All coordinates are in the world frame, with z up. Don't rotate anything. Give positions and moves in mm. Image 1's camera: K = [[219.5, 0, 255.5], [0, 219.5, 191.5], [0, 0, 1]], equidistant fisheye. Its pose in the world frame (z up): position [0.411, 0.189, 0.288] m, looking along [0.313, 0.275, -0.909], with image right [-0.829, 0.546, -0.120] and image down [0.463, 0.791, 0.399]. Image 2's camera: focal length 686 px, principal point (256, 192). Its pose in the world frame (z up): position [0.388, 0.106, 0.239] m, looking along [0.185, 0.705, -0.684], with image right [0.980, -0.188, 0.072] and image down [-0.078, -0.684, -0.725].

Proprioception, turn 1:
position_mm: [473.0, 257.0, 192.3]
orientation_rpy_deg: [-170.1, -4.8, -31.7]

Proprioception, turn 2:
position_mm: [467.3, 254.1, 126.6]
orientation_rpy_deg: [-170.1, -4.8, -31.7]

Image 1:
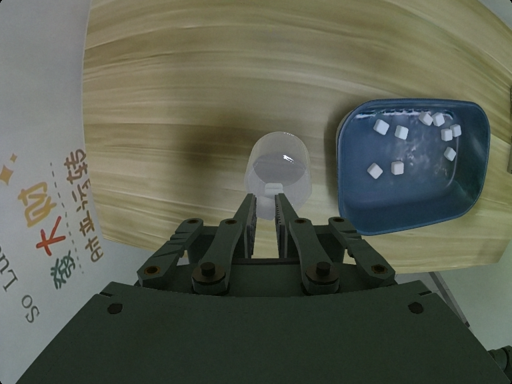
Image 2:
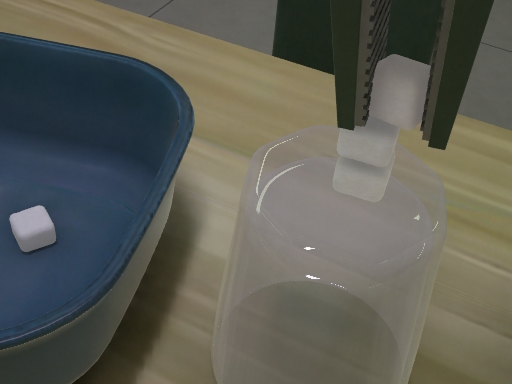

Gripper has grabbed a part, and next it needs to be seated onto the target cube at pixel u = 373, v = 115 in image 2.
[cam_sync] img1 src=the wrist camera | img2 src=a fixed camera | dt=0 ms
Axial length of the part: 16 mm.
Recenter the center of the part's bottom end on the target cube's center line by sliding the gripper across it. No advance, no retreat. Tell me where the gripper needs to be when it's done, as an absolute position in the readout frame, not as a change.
[461.9, 257.7, 126.6]
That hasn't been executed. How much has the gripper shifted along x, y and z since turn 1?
[-5.7, -2.9, -65.7]
